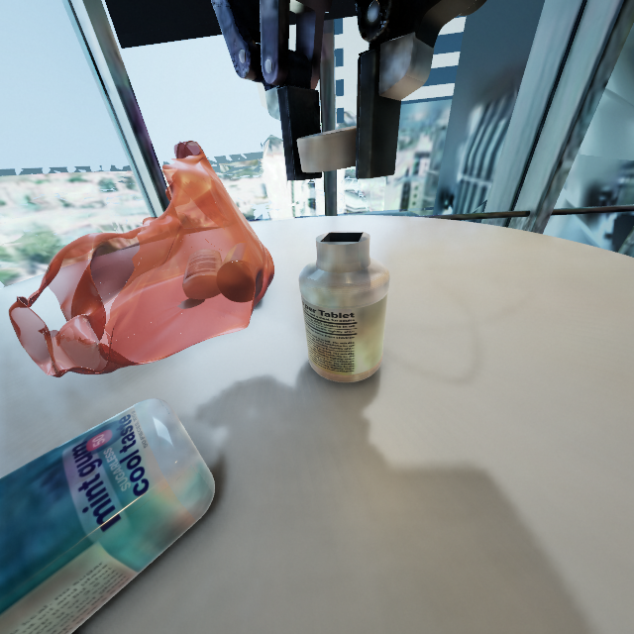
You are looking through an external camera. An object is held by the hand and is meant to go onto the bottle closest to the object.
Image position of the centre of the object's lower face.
[341, 162]
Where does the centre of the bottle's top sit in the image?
[342, 236]
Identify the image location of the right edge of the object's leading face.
[382, 155]
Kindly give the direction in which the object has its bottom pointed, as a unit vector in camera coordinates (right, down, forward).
[0.16, 0.77, 0.61]
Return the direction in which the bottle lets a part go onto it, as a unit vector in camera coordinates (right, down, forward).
[0.08, 0.84, 0.53]
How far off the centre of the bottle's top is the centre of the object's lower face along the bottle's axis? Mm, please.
35.6 mm
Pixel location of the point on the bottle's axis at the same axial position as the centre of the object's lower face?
[341, 162]
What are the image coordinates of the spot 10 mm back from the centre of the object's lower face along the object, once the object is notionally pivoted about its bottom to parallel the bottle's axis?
[340, 137]
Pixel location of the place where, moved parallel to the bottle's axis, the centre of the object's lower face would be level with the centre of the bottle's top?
[342, 237]
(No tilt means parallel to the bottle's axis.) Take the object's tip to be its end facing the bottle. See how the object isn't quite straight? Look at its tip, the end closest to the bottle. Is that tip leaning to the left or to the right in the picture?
Right
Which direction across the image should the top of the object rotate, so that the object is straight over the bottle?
Right
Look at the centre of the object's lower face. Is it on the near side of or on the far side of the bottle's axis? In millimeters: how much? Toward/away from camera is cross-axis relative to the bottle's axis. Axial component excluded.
Unclear from this view: probably between 7.0 mm to the near side and 3.0 mm to the far side. I'd look again from closer, or from another side.
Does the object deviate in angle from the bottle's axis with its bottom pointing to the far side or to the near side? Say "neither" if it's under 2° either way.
Far side
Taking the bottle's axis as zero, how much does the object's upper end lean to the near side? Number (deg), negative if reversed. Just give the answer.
7
